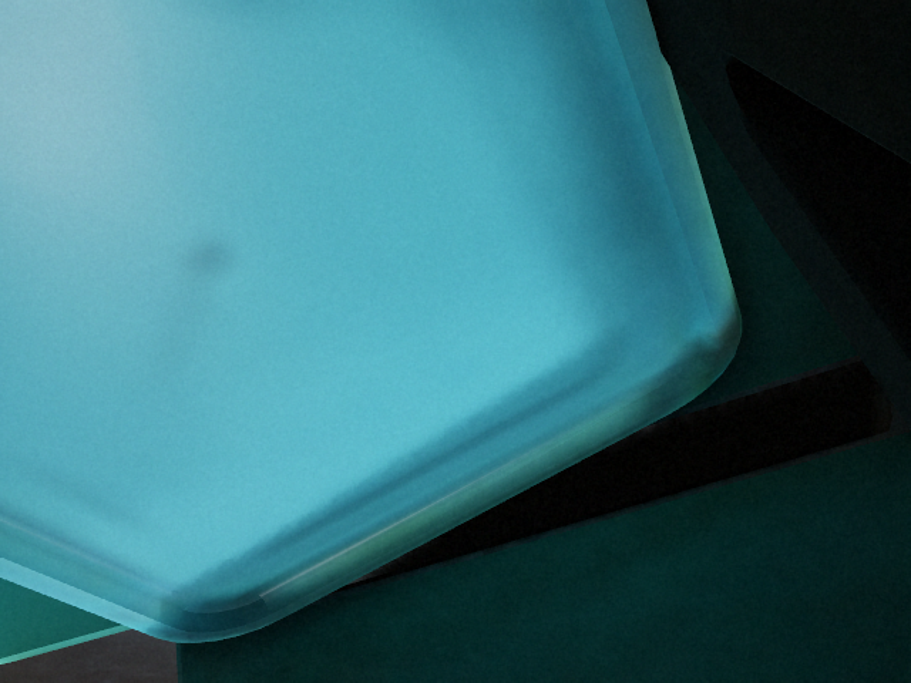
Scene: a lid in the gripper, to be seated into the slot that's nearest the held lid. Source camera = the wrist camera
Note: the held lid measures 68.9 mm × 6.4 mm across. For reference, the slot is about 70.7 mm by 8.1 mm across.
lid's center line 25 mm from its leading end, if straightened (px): (375, 416)
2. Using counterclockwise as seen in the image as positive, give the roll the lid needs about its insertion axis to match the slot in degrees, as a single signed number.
-12
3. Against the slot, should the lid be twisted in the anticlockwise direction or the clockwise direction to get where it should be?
clockwise
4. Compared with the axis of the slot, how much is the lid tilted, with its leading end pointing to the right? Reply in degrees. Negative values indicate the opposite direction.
+1
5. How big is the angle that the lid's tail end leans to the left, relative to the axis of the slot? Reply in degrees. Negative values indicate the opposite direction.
+1
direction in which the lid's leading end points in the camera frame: [0.35, 0.45, 0.82]
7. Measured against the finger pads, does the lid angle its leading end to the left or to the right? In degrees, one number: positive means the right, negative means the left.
0
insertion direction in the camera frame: [0.33, 0.41, 0.85]
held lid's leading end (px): (465, 497)
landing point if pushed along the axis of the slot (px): (471, 502)
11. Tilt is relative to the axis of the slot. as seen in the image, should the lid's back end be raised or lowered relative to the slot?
it should be lowered.
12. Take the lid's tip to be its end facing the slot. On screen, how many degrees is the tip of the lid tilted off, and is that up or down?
3°, down
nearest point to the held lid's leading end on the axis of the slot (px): (552, 484)
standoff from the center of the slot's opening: 2.1 mm
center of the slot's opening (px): (557, 490)
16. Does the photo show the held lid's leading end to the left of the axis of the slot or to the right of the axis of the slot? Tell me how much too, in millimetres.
9.9 mm left
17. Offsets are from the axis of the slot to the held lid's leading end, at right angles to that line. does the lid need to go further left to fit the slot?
no
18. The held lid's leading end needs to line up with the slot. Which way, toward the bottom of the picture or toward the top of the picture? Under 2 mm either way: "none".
none
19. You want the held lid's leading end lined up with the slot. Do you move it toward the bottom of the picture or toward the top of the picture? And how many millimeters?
0.4 mm up
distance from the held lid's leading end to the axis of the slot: 9.9 mm
